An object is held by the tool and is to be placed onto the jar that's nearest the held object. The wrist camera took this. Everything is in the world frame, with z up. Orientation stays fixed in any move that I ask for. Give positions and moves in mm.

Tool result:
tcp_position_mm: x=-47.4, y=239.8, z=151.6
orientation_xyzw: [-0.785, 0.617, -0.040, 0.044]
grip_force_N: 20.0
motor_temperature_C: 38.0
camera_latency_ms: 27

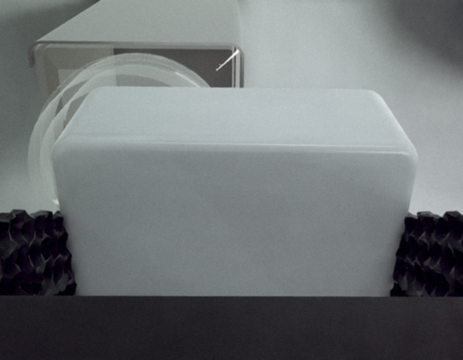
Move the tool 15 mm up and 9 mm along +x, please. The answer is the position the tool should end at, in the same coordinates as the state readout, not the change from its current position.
x=-38.4, y=239.8, z=166.6

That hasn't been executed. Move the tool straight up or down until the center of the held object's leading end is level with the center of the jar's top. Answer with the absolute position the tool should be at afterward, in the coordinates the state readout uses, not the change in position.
x=-47.4, y=239.8, z=129.8
